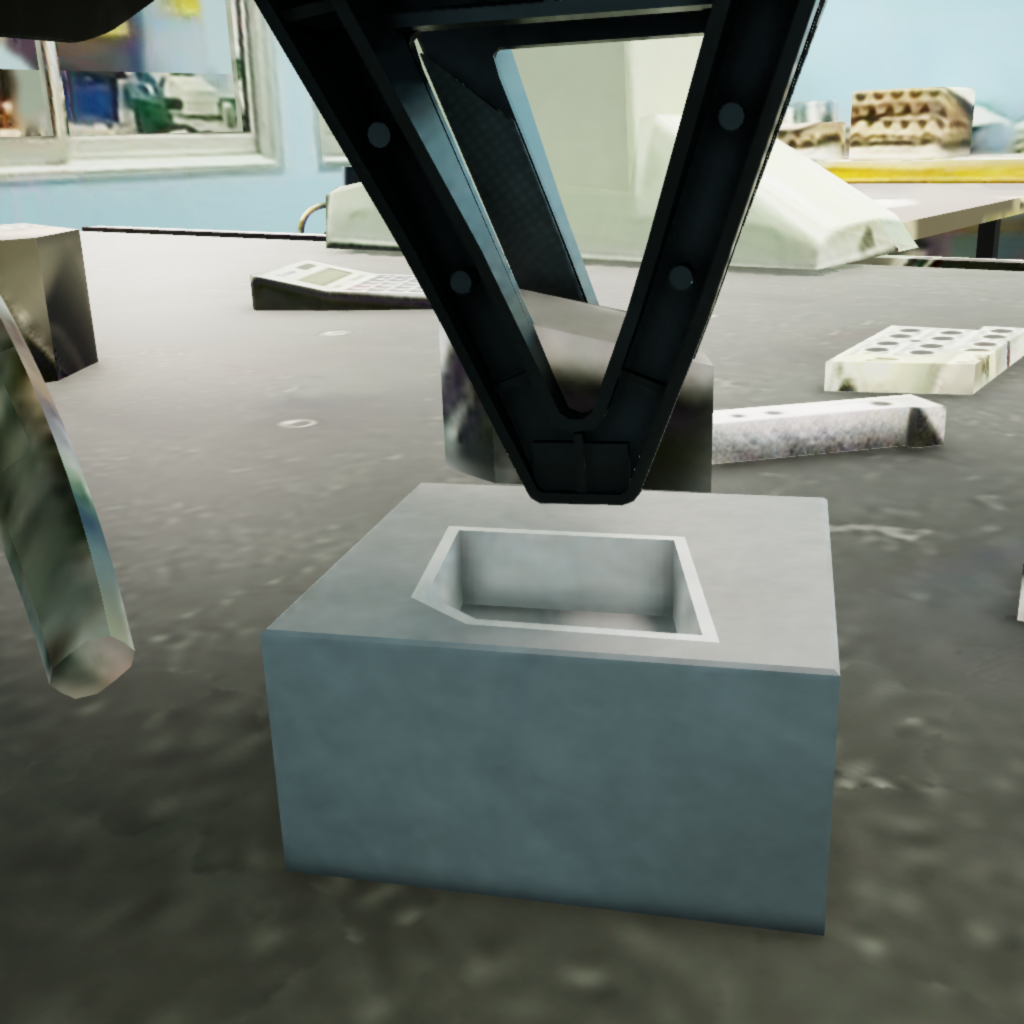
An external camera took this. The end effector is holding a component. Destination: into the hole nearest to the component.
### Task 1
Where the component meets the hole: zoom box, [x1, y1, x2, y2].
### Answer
[310, 150, 940, 780]
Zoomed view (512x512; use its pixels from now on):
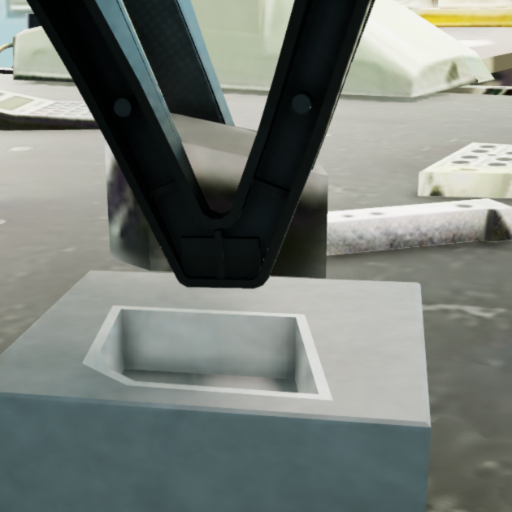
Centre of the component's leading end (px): [218, 246]
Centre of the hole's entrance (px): [207, 346]
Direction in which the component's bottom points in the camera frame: [0.03, 0.95, 0.31]
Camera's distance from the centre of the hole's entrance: 17.1 cm
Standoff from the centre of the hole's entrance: 18.8 mm
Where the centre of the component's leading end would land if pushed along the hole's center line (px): [219, 346]
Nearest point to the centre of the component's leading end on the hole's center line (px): [205, 246]
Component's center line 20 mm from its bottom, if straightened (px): [216, 131]

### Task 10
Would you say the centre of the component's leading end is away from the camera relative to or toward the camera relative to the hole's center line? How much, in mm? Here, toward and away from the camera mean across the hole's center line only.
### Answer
Toward, 0.2 mm

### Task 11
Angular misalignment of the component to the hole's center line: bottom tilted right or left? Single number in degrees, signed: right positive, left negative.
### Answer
0

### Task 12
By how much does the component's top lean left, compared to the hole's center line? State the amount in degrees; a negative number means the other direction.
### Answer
0

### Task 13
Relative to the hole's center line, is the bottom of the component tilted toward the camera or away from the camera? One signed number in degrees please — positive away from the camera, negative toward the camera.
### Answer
0

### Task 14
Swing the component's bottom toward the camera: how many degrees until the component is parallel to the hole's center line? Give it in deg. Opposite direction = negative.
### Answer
0
